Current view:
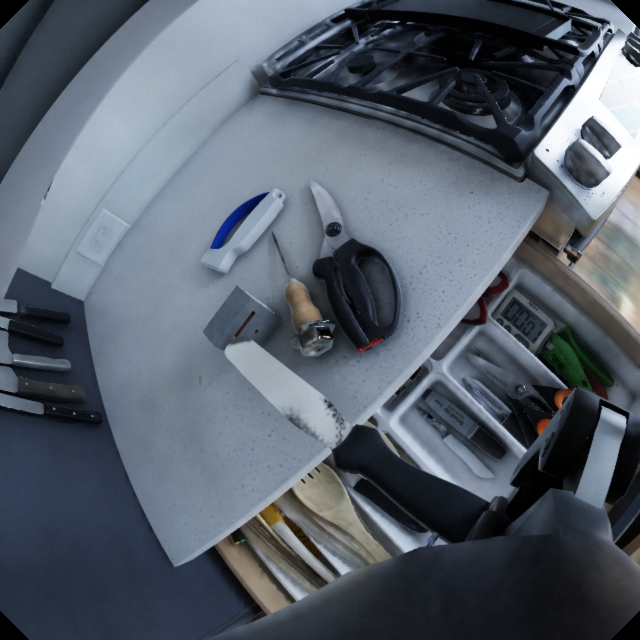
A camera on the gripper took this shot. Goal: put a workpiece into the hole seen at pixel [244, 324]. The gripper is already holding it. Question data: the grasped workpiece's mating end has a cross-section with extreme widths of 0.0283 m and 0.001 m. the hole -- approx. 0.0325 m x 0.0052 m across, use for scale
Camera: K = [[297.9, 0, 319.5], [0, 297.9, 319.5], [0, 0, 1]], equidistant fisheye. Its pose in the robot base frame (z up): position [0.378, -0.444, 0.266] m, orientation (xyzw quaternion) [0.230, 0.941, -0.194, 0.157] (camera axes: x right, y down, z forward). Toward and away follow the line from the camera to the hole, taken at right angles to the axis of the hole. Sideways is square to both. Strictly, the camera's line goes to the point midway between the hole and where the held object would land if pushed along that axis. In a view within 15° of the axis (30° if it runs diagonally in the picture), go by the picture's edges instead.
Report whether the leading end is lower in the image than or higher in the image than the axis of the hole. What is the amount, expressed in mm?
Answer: Lower, 19.9 mm

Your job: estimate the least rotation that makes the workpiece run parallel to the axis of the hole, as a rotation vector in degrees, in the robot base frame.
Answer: [-11, -5, -7]
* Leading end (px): (232, 342)

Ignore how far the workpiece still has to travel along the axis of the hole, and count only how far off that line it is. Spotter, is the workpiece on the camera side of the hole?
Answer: Yes

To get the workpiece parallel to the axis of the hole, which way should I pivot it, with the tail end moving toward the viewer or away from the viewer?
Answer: Away
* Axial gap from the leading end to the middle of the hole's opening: 7.6 mm

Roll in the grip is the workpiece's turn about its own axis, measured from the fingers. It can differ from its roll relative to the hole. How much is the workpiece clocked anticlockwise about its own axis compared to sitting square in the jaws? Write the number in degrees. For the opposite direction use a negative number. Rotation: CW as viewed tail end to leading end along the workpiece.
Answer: -28

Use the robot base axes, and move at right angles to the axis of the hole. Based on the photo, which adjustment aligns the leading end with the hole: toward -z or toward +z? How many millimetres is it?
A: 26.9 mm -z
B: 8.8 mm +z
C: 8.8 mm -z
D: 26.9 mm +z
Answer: C

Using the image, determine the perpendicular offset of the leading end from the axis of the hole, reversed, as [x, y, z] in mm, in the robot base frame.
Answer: [-16.5, -7.8, -8.8]
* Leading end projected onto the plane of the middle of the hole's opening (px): (227, 337)

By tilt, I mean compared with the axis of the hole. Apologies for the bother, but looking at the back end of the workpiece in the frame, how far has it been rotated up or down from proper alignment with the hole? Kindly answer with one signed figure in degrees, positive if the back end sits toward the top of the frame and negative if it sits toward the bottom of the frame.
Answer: +4°

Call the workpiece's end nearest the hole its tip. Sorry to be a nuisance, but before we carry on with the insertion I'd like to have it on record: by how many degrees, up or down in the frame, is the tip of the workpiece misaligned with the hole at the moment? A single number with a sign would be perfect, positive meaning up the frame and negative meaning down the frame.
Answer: -4°
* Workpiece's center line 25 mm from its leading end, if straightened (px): (247, 357)

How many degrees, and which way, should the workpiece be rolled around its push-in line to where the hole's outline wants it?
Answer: 26° counterclockwise.

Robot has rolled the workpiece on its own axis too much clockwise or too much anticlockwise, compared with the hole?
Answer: clockwise
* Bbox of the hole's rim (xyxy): [232, 310, 255, 338]
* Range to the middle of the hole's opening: 29.3 cm
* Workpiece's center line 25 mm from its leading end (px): (245, 353)
